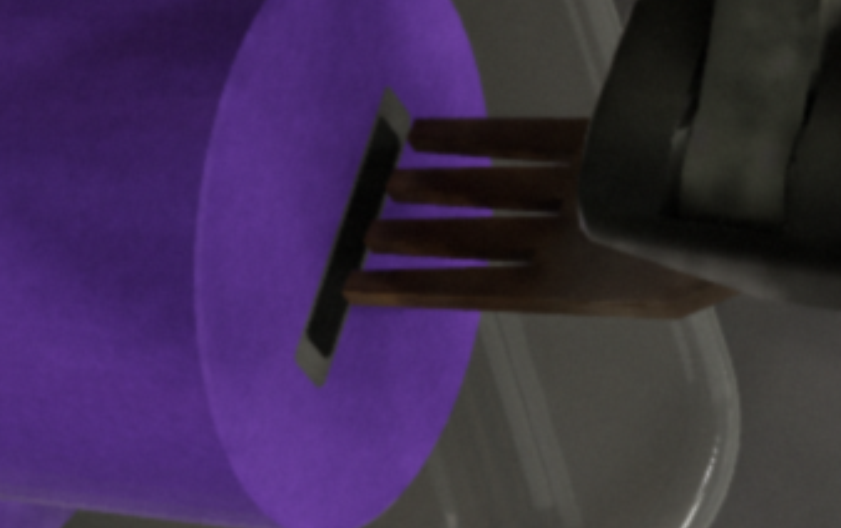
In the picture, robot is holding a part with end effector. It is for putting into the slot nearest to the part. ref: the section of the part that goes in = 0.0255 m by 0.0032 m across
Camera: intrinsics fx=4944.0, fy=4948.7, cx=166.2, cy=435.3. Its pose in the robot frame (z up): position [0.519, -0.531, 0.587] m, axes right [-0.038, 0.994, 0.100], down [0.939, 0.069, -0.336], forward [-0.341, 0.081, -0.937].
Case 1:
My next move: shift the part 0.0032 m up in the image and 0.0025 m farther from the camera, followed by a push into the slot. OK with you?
Not yet. That move goes the wrong way. Tilt the part's rear end 3° down in the image and 5° farther from the camera, pivoting on its leading end. Roll it 7° counterclockwise, as seen from its rear end. Move the part 0.0032 m down in the image and 0.0025 m farther from the camera. Then slide it straight in.
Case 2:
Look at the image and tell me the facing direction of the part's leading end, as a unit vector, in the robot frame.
[-0.21, -0.76, -0.62]
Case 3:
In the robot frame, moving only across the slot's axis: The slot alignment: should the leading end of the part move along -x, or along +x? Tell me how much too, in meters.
0.0022 m +x
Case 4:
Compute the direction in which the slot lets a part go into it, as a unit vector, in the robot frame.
[-0.23, -0.82, -0.53]
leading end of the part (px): (381, 210)
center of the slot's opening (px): (354, 237)
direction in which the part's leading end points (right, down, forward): [-0.81, -0.05, 0.59]
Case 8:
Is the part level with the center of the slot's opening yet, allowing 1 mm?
no
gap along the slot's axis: 0.0045 m
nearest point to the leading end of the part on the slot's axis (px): (389, 240)
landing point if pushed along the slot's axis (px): (346, 207)
